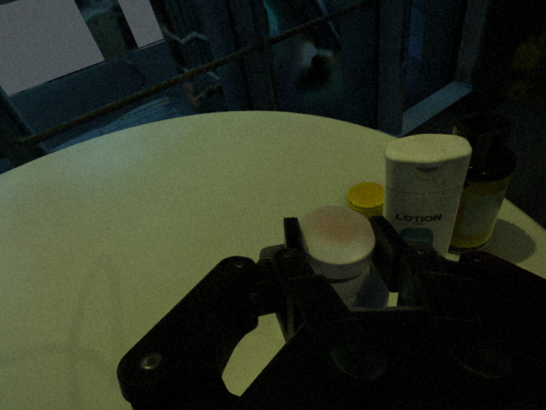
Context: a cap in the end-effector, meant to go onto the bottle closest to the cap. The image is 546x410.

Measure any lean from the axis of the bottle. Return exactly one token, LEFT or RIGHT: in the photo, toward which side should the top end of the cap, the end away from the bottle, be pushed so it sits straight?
LEFT
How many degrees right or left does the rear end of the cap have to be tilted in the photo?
9.2° left.
